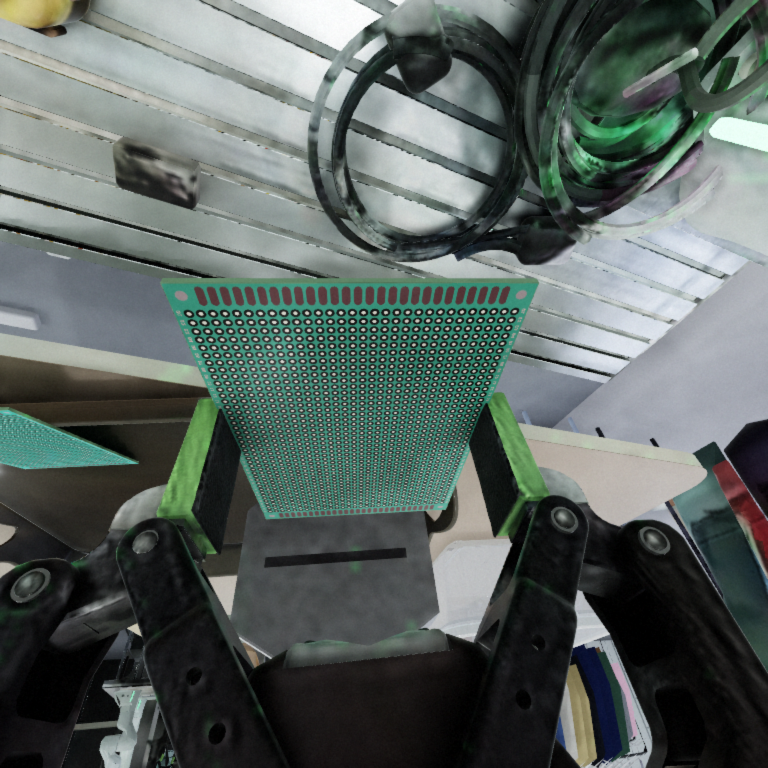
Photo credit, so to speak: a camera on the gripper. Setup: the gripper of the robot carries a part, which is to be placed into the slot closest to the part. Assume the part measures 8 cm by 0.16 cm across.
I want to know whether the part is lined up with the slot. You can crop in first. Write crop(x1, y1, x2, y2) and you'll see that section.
crop(140, 220, 600, 680)
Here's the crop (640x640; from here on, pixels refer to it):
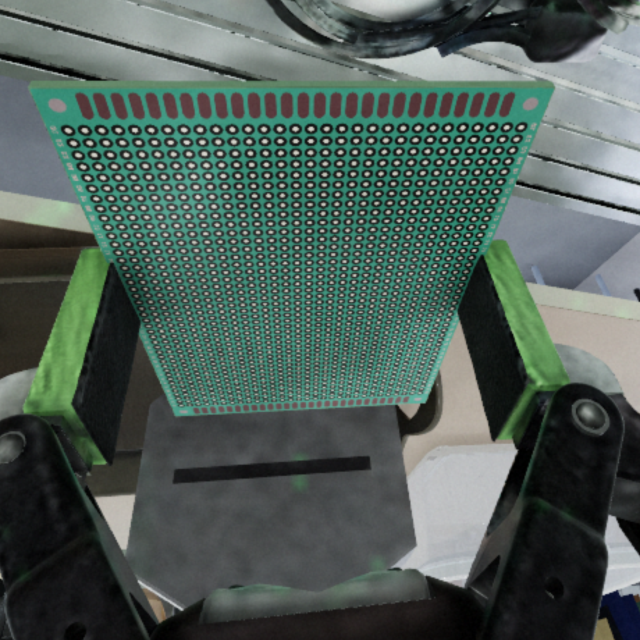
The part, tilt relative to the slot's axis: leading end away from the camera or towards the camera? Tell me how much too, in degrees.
away, 0.8°
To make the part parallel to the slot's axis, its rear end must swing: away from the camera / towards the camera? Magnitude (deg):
away, 0.8°
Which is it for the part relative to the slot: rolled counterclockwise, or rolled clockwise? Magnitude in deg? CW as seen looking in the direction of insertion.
clockwise, 0.2°
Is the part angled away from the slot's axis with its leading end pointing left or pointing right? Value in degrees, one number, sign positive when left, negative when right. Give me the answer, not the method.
0.5
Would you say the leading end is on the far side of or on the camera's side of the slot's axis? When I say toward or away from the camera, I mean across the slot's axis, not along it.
camera's side
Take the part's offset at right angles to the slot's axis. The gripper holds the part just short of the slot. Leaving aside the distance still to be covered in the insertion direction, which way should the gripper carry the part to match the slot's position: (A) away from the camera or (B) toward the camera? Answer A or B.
A
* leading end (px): (303, 407)
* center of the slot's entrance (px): (273, 469)
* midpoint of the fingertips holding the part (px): (299, 244)
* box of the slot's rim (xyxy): [172, 455, 371, 483]
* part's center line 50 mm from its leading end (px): (303, 325)
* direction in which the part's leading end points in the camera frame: [-0.05, 0.66, 0.75]
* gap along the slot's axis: 75.1 mm
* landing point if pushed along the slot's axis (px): (304, 481)
